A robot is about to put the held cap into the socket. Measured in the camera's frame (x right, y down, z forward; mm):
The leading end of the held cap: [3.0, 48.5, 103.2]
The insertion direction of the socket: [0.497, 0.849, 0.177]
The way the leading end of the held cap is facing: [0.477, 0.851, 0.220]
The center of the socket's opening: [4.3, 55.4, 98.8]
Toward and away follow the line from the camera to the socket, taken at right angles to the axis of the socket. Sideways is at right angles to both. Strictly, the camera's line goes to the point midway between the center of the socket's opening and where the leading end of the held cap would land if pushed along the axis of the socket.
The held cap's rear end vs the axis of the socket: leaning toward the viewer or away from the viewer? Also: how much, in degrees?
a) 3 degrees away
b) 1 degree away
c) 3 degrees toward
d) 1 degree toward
c

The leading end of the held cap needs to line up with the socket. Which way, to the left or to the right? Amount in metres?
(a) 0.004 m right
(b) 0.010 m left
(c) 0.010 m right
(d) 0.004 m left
d

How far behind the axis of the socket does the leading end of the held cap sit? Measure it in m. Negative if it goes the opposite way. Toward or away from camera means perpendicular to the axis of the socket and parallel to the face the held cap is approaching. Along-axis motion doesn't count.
0.005

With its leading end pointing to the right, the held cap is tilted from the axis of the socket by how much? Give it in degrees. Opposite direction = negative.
0
